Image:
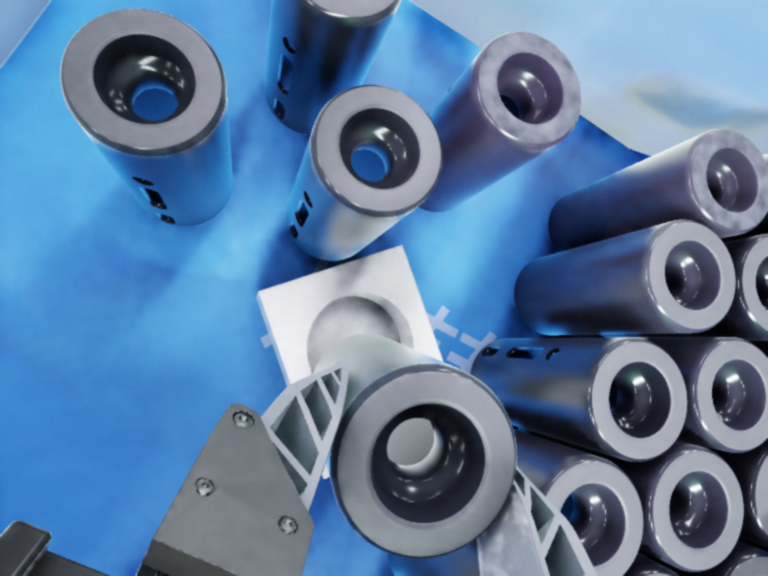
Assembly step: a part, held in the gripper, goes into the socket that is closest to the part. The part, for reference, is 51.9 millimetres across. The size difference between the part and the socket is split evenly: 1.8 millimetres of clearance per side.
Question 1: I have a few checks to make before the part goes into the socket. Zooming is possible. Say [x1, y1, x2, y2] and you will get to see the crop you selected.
[250, 270, 530, 550]
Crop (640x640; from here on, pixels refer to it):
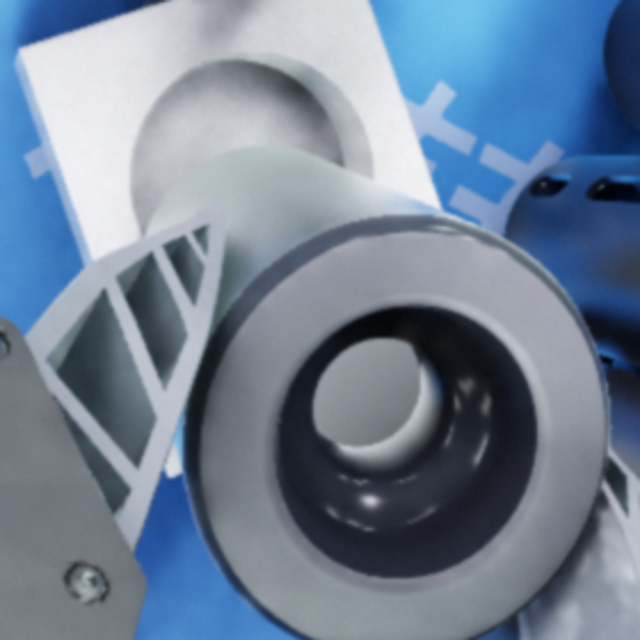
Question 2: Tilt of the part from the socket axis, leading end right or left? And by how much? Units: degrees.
Right, 5°
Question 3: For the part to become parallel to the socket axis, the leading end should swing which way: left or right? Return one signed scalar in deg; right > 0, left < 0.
-5
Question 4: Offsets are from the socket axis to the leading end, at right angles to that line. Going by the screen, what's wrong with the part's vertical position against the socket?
It's low
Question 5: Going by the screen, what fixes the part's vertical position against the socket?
Bring it higher
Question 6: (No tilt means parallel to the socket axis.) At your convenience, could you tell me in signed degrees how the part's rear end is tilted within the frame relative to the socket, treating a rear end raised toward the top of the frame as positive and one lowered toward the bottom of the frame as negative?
-5°
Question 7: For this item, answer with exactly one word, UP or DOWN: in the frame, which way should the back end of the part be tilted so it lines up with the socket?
UP
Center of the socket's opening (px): (255, 176)
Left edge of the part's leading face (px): (139, 268)
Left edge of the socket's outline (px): (129, 177)
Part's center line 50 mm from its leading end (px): (308, 320)
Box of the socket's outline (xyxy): [130, 52, 373, 303]
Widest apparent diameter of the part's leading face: 248 px
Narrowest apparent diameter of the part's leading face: 238 px
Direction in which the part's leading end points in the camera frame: [-0.19, 0.01, 0.98]
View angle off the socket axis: 13°
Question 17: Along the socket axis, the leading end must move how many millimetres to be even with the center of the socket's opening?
Hard to tell from nearly end-on: roughly 0 to 12 mm. A side view would help.
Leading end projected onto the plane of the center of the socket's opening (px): (253, 263)
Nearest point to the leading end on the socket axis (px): (264, 177)
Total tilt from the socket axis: 7°
